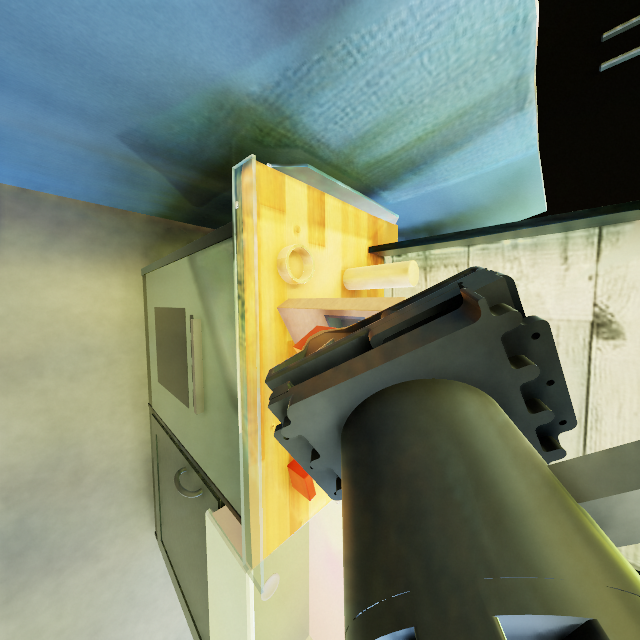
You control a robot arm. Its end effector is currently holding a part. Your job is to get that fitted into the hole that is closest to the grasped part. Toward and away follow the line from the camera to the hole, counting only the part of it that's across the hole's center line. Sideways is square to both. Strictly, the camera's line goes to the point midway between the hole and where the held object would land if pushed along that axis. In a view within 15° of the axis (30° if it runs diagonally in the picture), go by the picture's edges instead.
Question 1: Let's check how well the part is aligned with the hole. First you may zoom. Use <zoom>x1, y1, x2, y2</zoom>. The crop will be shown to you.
<zoom>280, 280, 390, 390</zoom>
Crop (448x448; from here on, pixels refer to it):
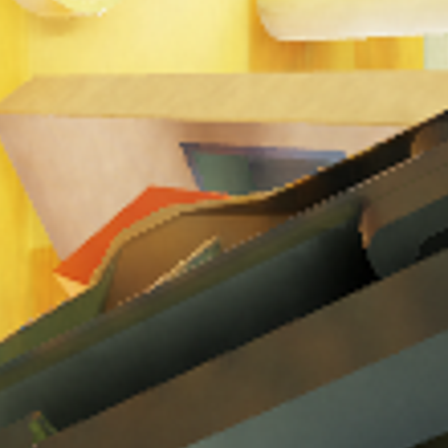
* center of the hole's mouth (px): (285, 225)
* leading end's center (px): (225, 244)
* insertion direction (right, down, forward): [0.60, -0.55, 0.58]
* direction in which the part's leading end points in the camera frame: [0.71, -0.61, 0.34]
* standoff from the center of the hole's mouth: 11.5 mm
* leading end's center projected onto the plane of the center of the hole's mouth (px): (257, 210)
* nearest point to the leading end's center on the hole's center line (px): (254, 260)

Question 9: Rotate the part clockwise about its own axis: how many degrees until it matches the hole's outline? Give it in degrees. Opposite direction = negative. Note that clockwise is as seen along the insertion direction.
11

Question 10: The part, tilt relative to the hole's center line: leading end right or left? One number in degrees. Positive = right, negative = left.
4

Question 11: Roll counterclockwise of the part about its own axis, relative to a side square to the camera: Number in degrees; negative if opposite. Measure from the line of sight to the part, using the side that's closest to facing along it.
-26

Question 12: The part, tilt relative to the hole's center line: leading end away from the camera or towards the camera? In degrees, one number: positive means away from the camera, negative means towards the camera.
-15

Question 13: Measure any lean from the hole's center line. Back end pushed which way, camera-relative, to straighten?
Toward the camera.
